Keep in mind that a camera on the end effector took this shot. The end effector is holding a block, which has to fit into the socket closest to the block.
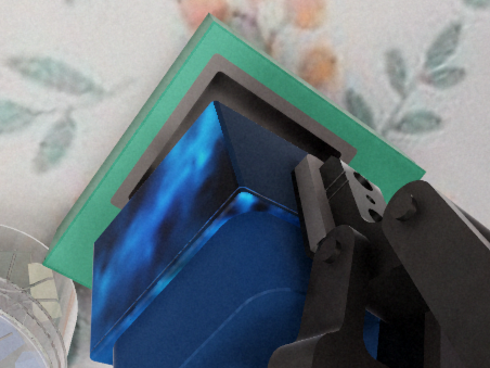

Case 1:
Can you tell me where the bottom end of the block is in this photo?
(231, 212)
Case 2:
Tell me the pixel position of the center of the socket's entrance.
(237, 175)
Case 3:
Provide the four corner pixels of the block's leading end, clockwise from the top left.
(214, 98), (359, 182), (244, 298), (91, 245)
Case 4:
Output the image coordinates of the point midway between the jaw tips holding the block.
(250, 261)
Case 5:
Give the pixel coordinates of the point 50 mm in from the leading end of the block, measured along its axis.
(269, 353)
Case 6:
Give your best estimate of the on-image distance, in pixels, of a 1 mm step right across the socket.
2.5
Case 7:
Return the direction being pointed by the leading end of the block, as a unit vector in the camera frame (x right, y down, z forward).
[-0.25, -0.52, 0.82]
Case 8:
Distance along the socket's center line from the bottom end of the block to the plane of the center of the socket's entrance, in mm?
44.8 mm
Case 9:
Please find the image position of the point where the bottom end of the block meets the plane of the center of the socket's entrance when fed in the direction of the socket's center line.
(220, 161)
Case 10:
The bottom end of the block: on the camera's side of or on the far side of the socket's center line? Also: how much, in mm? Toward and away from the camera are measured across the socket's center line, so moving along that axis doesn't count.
Camera's side, 8.0 mm
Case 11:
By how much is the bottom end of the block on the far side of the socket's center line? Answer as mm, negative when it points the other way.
-8.0
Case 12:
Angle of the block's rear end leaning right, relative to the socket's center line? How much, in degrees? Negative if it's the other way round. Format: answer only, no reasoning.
1
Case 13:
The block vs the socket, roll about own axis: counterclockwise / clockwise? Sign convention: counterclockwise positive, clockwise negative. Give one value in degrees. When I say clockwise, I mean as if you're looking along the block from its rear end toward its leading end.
-1
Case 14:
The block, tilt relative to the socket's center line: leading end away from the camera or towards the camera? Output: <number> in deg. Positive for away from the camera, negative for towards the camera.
-17
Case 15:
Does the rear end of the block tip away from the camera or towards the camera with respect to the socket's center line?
Away
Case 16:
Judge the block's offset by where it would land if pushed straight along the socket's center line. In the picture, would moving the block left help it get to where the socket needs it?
No
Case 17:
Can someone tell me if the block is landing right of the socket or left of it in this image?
It's landing left of it.
